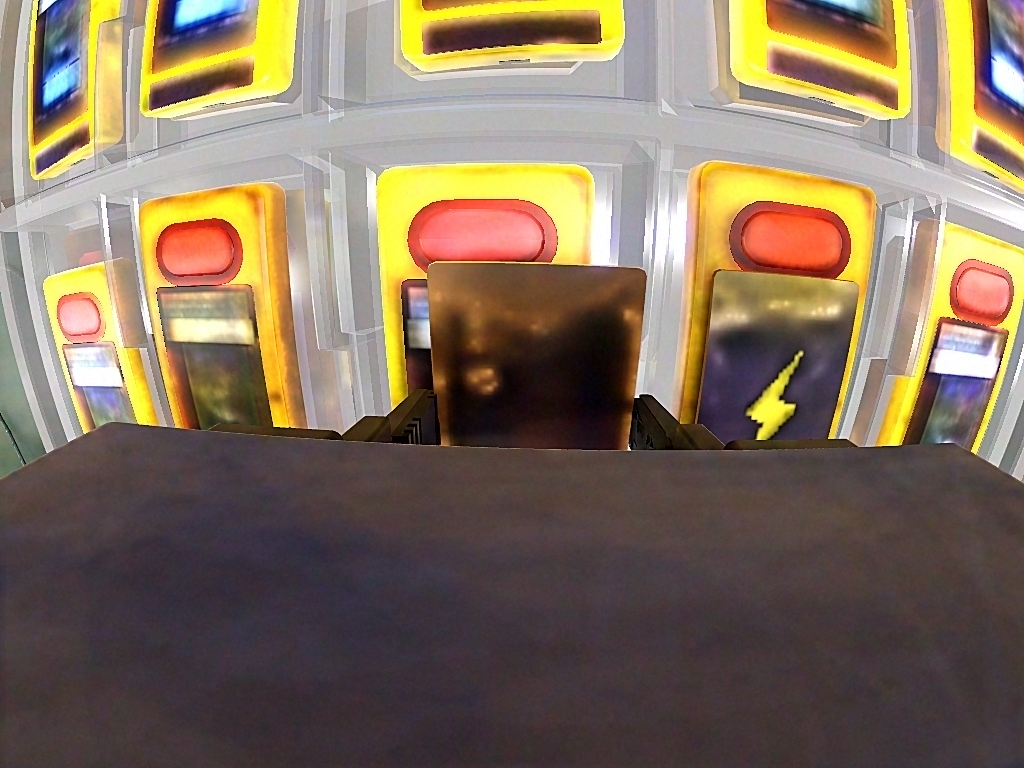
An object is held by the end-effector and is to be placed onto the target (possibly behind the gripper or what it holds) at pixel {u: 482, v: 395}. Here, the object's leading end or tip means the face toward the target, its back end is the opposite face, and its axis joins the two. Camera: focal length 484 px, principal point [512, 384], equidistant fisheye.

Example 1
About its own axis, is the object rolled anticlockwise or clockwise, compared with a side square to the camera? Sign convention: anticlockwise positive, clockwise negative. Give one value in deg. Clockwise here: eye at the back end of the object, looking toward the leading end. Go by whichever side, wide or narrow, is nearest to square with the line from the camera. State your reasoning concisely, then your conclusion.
Across its leading end, its midline runs from [437, 413] to [629, 421]
Square to the camera, that would run from [436, 410] to [629, 424]
So it's rolled about 2° anticlockwise
Answer: +2
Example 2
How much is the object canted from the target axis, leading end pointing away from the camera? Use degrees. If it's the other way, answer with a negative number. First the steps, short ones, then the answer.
If it were straight, the object would be seen about 27° from end-on
It's seen about 29° from end-on
Its back end leans 29 - 27 = 2° further from the camera, so its leading end points nearer to the camera
Answer: -2
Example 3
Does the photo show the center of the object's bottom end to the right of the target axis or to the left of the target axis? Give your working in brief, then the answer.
Leading end at [533, 417], target at [482, 395]
Gap along the axis ≈ 5.3 mm
Pushed straight on, it lands at [534, 409]
Its miss has a component of 53.1 px to the right
Scale that way ≈ 3.46 px/mm
Offset = 53.1 / 3.46 = 15.3 mm
Answer: Right
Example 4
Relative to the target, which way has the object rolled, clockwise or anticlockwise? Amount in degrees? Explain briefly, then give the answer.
Across its leading end, its midline runs from [437, 413] to [629, 421]
Matched to the target, that would run from [437, 413] to [629, 421]
So it's rolled about 0°
Answer: 0 degrees
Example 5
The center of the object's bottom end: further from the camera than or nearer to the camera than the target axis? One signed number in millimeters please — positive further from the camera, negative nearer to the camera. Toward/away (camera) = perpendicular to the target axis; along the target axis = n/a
+0.7
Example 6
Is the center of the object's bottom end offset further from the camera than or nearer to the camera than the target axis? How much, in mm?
Further, 0.7 mm
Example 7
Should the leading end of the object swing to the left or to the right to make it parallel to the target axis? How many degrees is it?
Right, 1 degree
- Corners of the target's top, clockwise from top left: [373, 169], [595, 165], [568, 564], [409, 551]
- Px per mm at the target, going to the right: 3.5
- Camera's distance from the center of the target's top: 14.0 cm
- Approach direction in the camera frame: [0.09, -0.39, 0.92]
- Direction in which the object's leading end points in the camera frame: [0.07, -0.42, 0.91]
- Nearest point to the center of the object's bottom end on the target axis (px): [480, 403]
